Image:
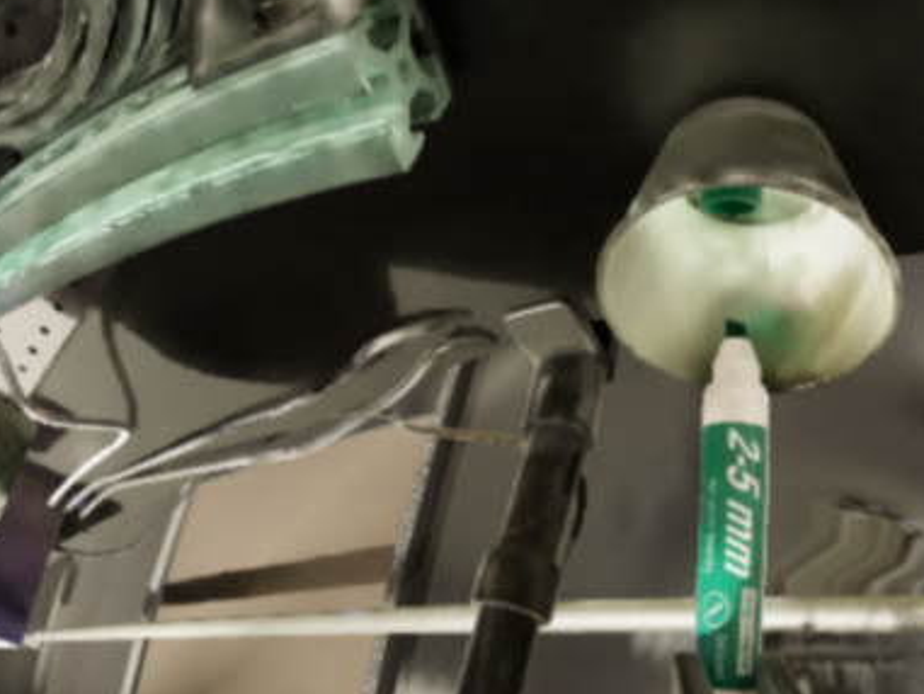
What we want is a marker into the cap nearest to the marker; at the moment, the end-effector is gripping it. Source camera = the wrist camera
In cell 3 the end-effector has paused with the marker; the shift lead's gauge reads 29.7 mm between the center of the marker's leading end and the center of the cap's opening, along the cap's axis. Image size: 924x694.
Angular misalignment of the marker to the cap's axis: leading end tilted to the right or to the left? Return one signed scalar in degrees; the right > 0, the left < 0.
0

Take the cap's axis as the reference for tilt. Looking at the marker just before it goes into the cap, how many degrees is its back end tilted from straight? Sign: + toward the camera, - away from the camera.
+13°

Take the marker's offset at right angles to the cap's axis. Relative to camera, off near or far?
Far

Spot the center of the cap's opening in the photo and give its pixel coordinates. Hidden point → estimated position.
[731, 207]

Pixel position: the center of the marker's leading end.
[734, 319]

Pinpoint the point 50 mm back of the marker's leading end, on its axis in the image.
[731, 504]

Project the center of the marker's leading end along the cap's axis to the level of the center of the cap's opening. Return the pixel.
[732, 216]
